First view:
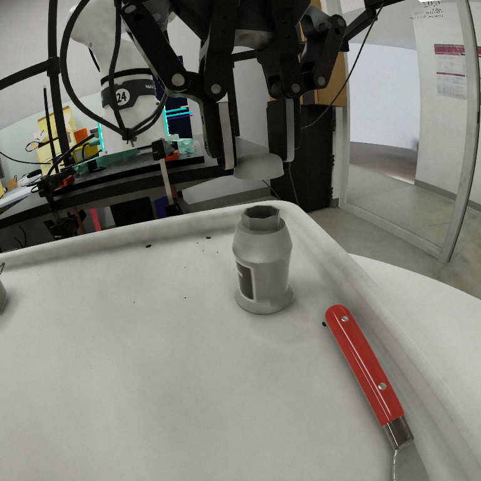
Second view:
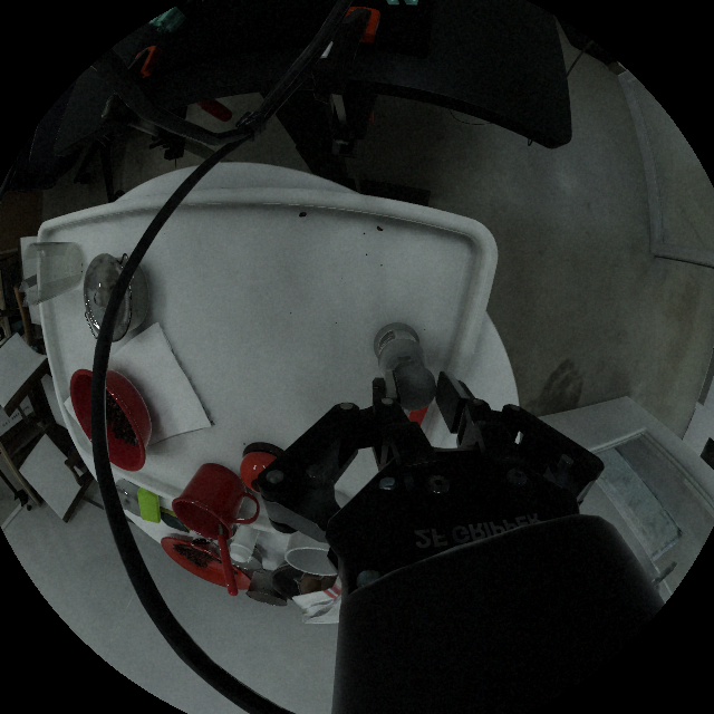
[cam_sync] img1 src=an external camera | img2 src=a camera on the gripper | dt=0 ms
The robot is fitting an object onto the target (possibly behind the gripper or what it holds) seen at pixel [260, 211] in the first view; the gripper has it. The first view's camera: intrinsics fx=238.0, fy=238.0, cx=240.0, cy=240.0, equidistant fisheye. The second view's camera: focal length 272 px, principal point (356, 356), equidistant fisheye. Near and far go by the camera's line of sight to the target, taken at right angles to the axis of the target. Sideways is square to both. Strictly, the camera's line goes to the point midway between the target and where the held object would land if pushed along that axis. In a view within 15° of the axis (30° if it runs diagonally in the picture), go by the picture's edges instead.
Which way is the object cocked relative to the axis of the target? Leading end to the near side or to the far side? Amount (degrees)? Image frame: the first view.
0 degrees
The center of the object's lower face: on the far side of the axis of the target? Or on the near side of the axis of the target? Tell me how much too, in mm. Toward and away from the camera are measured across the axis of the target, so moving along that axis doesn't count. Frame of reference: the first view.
Far side, 2 mm
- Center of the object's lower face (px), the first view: (258, 173)
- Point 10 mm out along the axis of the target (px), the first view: (259, 196)
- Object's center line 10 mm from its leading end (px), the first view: (257, 156)
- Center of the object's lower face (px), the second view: (413, 386)
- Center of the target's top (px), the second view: (406, 374)
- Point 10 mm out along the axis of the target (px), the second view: (408, 380)
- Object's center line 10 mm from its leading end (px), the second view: (415, 393)
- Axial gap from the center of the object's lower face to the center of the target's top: 24 mm
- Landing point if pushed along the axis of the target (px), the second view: (408, 371)
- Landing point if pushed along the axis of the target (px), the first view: (260, 210)
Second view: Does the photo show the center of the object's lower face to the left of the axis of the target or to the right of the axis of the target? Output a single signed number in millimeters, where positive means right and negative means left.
+2
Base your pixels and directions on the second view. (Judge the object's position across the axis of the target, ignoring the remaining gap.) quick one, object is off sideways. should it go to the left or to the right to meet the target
to the left
